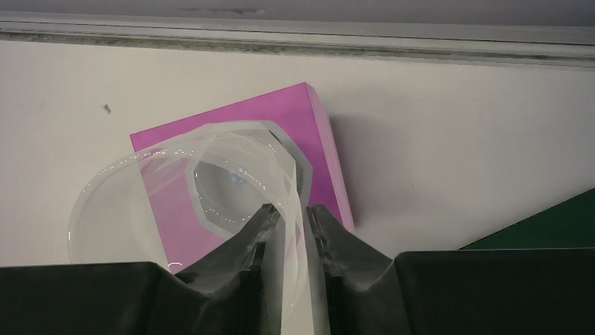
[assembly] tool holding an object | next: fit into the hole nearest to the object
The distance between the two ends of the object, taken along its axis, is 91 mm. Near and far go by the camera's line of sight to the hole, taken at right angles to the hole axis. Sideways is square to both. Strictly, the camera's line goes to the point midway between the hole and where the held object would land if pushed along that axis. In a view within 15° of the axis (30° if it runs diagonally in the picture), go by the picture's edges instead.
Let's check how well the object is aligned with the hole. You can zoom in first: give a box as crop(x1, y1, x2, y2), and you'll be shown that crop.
crop(90, 0, 370, 280)
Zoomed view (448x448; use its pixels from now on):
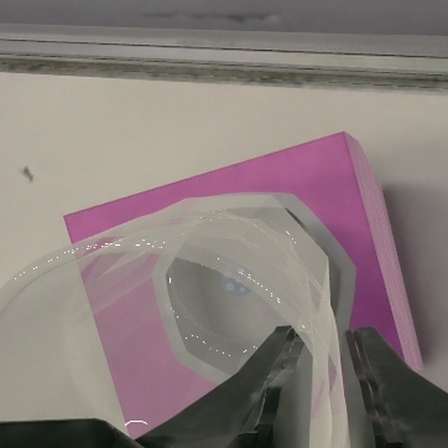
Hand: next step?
Tilt the object's rear end 14 degrees up in the image, pivoting on its leading end. Shift the object 7.7 mm down in the image and 8.5 mm away from the camera. Then slide it straight in.
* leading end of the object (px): (238, 278)
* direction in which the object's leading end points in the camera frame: [0.06, -0.33, 0.94]
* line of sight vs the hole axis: 19 degrees
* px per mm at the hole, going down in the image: 2.4
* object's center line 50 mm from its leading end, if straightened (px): (181, 302)
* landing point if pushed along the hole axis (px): (261, 268)
